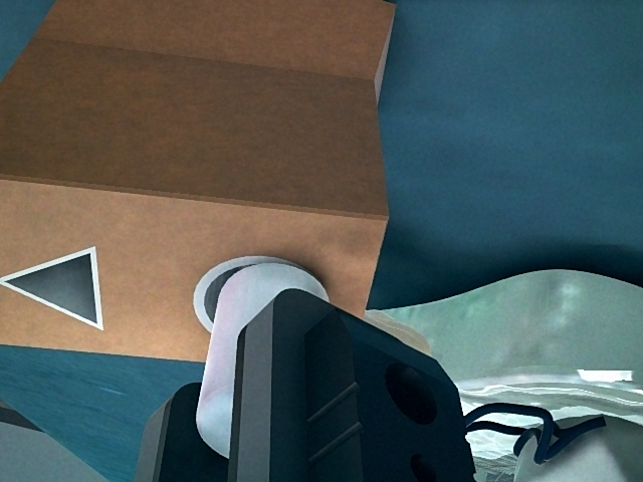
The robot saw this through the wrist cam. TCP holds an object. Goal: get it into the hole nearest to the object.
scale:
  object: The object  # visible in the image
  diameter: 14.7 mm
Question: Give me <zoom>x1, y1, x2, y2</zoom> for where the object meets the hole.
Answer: <zoom>180, 160, 400, 380</zoom>
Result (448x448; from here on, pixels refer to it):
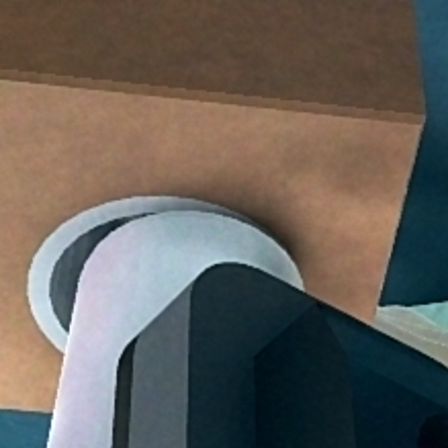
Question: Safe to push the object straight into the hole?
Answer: Not yet. Shift the object 2 mm left and 2 mm away from the camera. Then guide it straight in.
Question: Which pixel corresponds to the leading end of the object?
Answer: (193, 284)
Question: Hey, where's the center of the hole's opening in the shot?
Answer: (166, 298)
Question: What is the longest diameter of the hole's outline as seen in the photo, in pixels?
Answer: 233
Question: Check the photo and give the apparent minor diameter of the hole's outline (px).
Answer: 161
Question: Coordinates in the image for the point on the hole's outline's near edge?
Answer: (172, 213)
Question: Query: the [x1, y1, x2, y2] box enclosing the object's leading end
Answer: [81, 201, 305, 360]
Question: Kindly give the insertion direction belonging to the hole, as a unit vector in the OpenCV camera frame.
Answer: [0.00, -0.65, 0.76]
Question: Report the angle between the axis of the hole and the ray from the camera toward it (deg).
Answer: 46
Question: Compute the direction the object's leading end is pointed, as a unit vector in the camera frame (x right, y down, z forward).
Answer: [0.03, -0.65, 0.76]
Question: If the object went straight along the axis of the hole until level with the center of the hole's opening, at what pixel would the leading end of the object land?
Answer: (193, 277)
